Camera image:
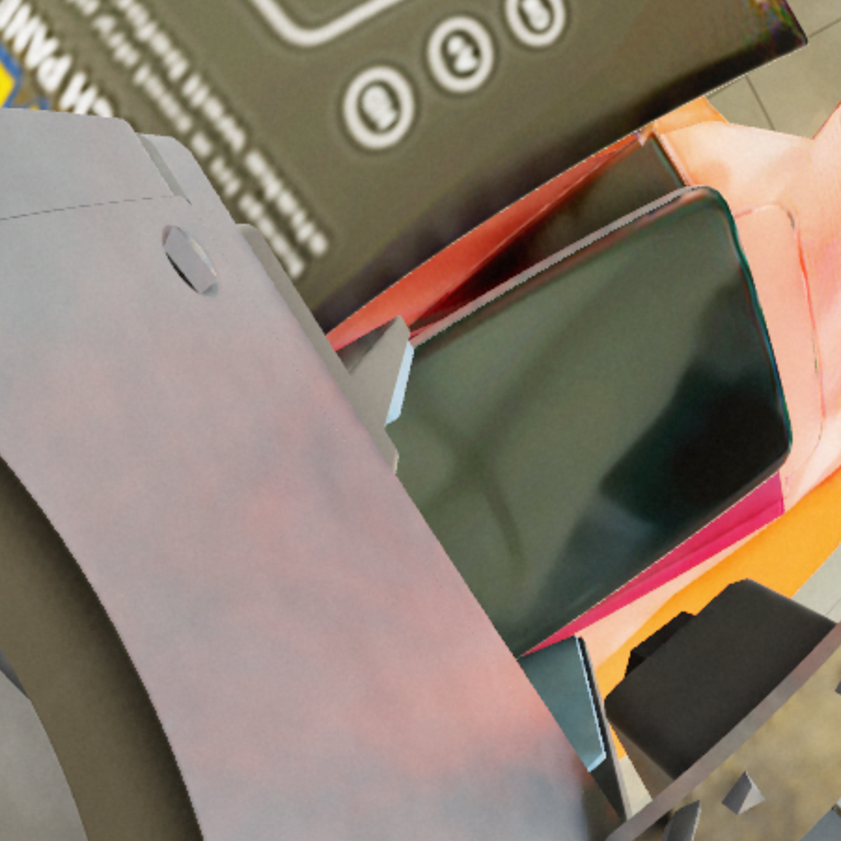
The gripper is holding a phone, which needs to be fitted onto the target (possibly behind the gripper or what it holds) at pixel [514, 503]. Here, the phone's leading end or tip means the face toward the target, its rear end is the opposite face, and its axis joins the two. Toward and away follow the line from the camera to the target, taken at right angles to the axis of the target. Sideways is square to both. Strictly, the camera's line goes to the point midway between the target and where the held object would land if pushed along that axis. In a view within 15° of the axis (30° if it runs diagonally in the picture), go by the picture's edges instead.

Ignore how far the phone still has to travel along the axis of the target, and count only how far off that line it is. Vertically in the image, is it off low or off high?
High
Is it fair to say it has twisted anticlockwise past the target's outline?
Yes
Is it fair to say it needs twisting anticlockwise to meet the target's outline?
No
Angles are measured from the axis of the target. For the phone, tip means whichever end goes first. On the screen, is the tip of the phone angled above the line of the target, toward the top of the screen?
No
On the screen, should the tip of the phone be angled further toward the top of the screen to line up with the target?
Yes
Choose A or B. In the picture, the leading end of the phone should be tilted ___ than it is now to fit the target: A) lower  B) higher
B
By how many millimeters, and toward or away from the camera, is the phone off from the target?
7.5 mm toward the camera.
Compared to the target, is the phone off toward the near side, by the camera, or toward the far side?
Toward the near side, 7.5 mm.
